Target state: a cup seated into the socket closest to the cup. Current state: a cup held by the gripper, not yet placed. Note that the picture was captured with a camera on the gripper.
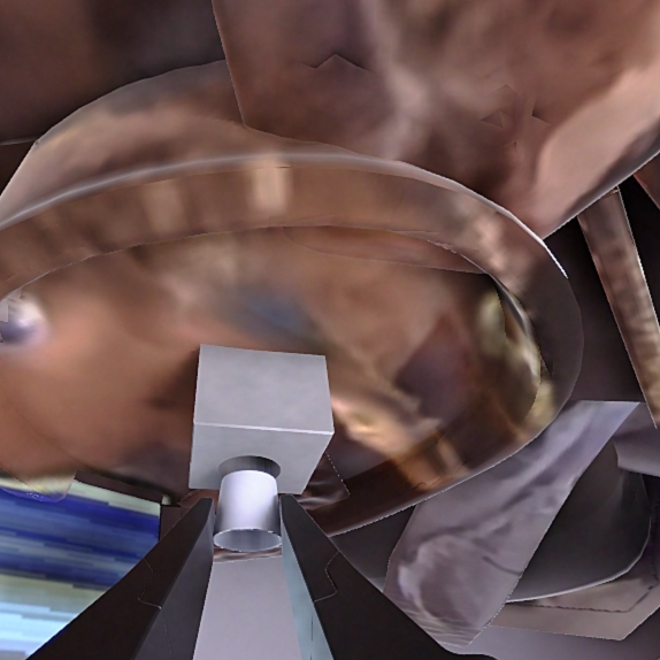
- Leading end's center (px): (249, 481)
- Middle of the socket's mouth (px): (249, 471)
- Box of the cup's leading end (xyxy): [221, 469, 276, 493]
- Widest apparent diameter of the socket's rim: 64 px
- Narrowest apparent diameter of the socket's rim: 29 px
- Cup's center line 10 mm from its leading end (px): (248, 511)
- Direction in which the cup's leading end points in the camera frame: [0.00, -0.81, 0.59]
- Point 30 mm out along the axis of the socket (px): (248, 559)
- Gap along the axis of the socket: 6.1 mm
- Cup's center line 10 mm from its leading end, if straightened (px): (248, 510)
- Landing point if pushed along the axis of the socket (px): (249, 465)
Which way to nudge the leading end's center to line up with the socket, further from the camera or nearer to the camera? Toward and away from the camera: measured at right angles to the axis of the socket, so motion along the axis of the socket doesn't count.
Further
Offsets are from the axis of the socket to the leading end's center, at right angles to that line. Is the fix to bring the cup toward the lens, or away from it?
Away from the lens, 4.2 mm.
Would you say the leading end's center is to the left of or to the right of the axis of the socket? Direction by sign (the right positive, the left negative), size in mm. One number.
0.0
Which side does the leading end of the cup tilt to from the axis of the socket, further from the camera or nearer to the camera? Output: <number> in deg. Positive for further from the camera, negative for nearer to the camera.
-1
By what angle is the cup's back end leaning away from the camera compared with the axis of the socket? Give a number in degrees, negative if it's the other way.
1
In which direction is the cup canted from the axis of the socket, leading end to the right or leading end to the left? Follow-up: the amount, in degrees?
1° right
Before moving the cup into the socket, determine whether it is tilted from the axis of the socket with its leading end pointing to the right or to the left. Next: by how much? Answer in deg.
1° right
